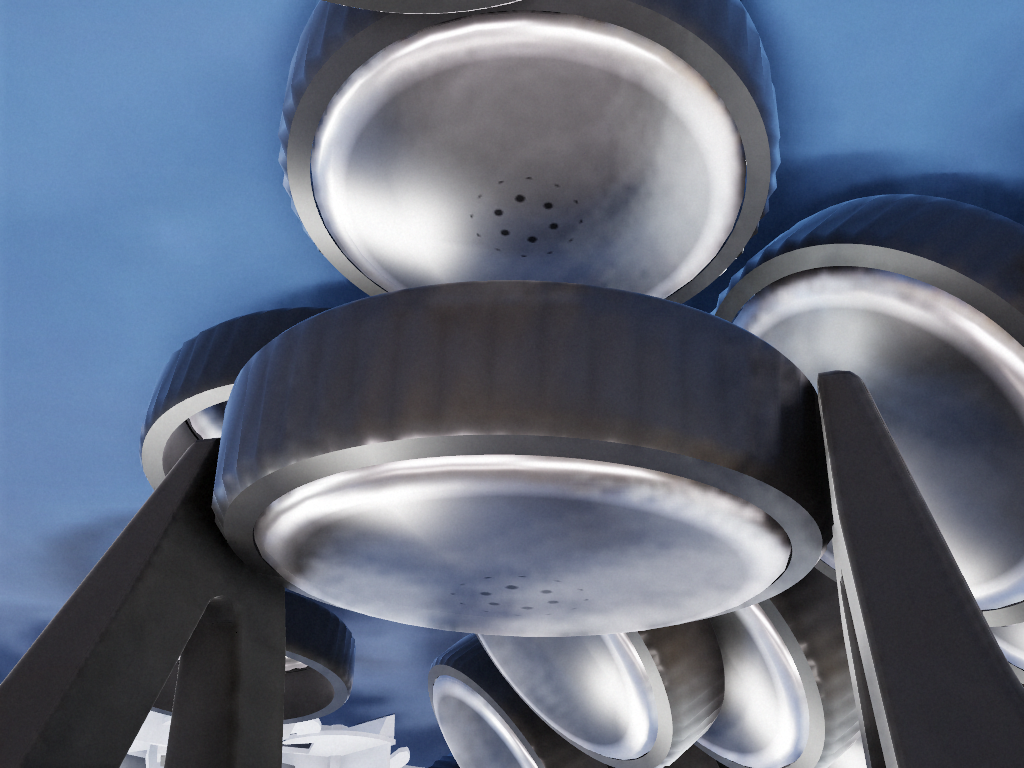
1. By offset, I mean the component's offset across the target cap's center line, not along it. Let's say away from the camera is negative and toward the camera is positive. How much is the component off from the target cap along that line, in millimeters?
-3 mm
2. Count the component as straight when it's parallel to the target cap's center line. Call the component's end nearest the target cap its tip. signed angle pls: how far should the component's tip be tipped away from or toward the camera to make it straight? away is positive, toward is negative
+8°
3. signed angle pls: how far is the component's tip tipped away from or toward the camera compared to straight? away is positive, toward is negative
-8°
